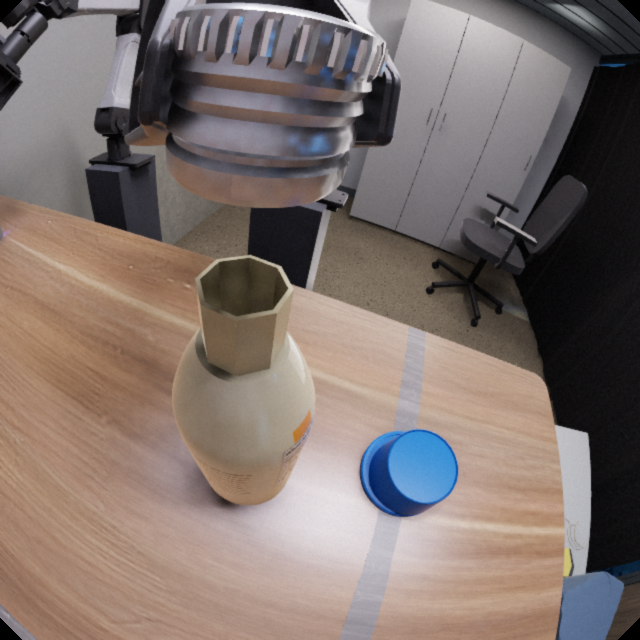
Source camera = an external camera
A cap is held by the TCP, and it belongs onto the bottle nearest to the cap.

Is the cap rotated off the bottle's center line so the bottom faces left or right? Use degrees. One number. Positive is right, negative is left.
-2
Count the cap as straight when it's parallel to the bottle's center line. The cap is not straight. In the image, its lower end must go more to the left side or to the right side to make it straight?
right
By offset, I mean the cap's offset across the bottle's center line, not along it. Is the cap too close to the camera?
Yes.
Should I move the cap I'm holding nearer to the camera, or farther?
I should move it farther.
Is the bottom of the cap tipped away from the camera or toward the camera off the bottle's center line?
away
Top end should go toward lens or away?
away
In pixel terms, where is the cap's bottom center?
[255, 164]
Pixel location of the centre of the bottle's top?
[243, 283]
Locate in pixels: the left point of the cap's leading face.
[170, 160]
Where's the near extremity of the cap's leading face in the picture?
[250, 210]
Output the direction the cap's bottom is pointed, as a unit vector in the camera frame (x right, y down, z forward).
[-0.24, 0.59, 0.77]
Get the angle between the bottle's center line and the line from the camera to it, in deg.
50
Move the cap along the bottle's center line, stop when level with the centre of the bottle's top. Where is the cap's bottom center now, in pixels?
[245, 301]
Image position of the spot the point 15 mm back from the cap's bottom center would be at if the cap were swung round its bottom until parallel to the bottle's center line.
[265, 87]
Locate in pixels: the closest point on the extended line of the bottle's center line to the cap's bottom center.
[252, 154]
